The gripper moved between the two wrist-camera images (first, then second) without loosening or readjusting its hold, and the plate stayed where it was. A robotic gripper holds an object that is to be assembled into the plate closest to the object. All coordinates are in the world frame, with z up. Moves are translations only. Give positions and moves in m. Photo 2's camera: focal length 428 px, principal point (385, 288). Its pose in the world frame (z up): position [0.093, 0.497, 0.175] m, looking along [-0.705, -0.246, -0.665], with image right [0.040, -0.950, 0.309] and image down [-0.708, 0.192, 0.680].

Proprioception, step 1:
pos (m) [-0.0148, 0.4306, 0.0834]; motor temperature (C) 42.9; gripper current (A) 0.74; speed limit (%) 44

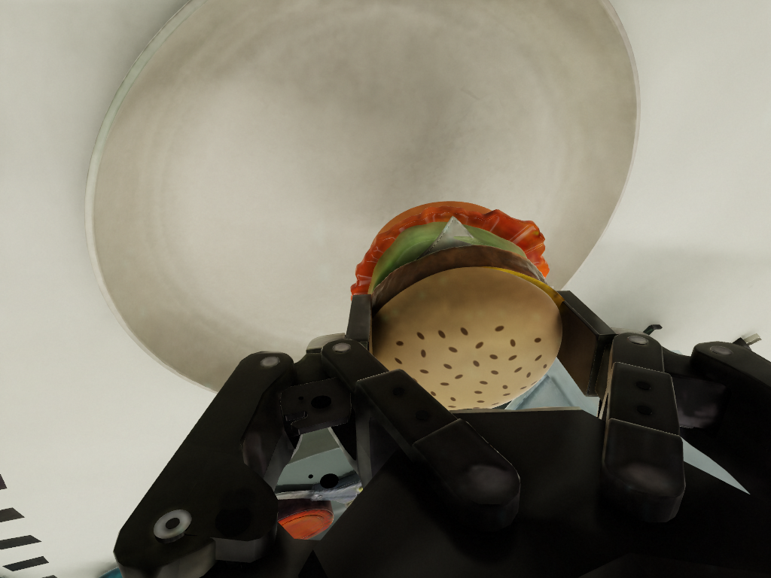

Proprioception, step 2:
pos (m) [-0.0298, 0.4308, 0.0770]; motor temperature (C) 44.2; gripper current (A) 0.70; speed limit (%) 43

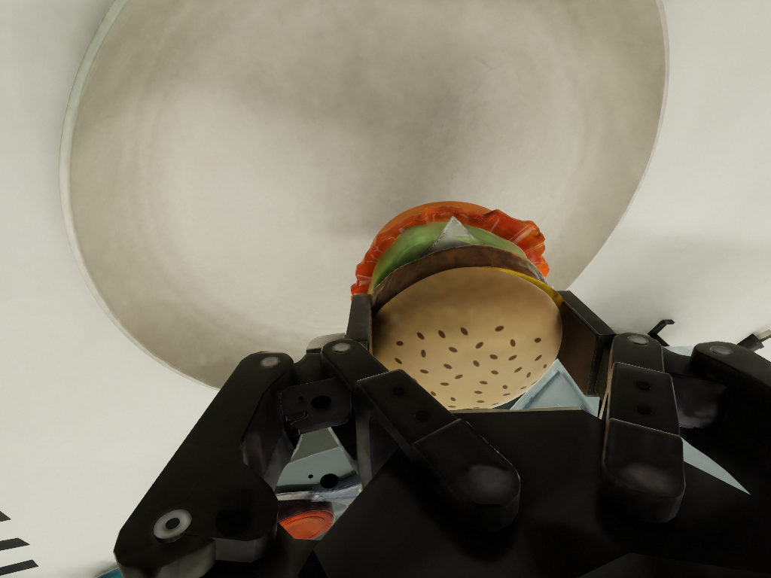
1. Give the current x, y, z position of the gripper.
[-0.0298, 0.4308, 0.0770]

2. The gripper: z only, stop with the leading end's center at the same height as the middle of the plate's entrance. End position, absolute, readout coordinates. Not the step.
[-0.0298, 0.4308, 0.0642]

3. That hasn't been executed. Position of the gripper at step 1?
[-0.0148, 0.4306, 0.0834]
